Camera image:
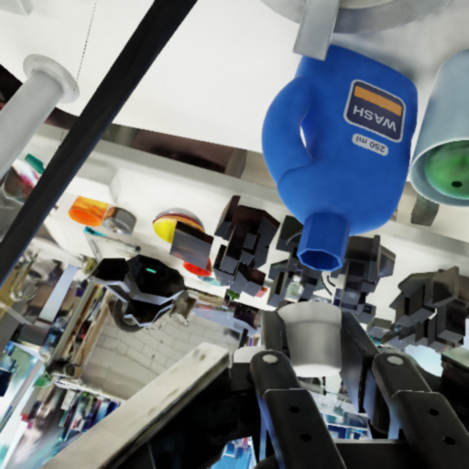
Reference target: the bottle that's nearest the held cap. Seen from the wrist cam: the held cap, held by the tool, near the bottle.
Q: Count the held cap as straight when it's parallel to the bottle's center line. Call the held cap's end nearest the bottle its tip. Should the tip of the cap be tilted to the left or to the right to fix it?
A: The tip should be tilted to the right.
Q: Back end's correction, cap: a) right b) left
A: b
